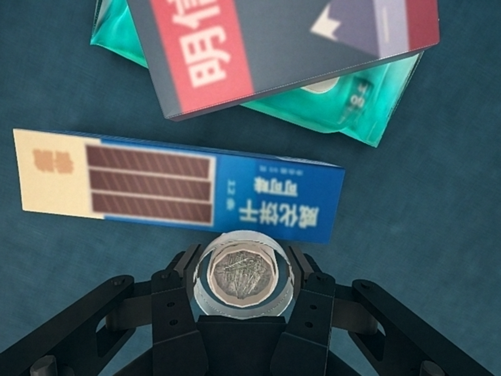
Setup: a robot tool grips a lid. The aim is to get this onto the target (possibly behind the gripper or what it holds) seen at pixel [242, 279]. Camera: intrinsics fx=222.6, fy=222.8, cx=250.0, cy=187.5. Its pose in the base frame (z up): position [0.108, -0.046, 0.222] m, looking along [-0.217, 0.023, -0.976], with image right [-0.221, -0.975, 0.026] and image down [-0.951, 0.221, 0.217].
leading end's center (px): (244, 271)
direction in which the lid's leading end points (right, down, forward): [-0.02, -0.25, 0.97]
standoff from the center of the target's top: 27 mm
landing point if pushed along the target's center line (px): (244, 250)
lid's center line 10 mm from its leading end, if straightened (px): (244, 281)

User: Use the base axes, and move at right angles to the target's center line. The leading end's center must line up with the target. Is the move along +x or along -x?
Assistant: -x

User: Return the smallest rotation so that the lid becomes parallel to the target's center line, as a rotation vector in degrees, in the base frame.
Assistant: [1, 2, 0]

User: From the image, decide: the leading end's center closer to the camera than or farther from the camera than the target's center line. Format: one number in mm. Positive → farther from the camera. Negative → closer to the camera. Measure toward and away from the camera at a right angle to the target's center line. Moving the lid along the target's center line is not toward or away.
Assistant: -24

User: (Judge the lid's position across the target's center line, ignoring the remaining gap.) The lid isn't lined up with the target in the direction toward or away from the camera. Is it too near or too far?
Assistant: Too near

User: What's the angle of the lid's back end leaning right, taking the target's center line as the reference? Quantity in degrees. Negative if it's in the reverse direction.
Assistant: -0.6

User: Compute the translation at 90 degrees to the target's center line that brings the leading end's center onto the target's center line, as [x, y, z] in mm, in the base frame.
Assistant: [-22.8, 6.3, 0.0]
